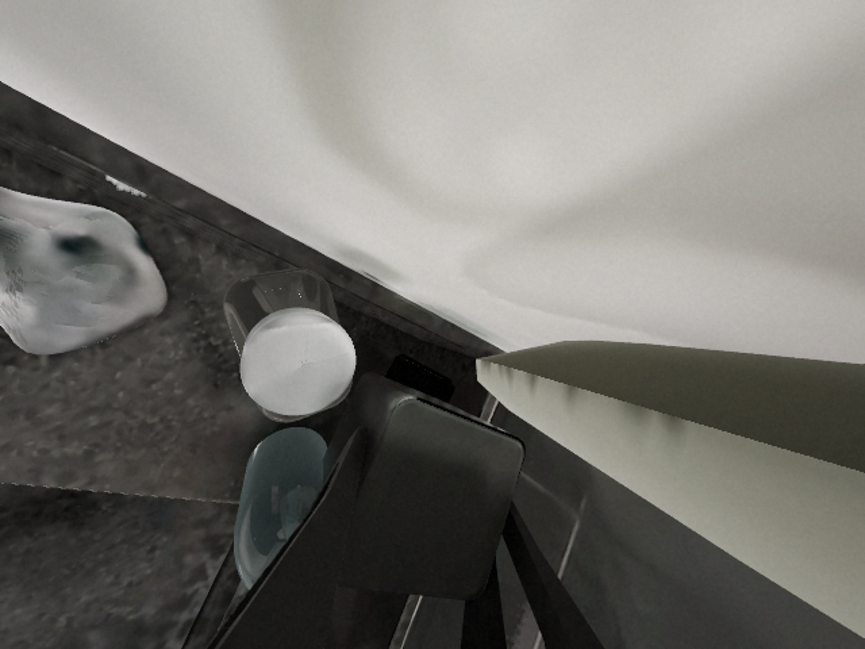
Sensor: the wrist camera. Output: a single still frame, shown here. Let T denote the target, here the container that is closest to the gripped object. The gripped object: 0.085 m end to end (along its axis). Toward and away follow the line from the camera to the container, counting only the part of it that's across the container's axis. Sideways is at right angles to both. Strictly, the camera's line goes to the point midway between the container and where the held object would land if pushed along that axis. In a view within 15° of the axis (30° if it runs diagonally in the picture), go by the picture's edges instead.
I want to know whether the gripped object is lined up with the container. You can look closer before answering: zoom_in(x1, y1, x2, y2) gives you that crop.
zoom_in(230, 319, 560, 649)
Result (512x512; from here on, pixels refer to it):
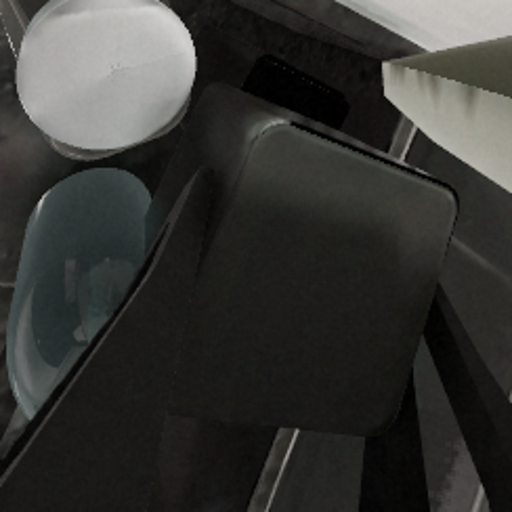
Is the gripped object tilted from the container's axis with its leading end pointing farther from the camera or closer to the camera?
Farther
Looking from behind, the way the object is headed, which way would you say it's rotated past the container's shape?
Counterclockwise.
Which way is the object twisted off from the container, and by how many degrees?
Counterclockwise, 3°
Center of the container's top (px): (288, 133)
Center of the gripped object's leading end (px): (247, 176)
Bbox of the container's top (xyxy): [212, 60, 352, 201]
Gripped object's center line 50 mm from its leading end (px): (285, 224)
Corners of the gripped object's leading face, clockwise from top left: (208, 76), (338, 130), (284, 272), (135, 234)
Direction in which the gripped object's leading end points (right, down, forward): [-0.40, 0.06, 0.92]
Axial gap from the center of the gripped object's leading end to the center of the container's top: 30 mm
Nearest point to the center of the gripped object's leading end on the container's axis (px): (316, 156)
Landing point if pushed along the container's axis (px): (226, 149)
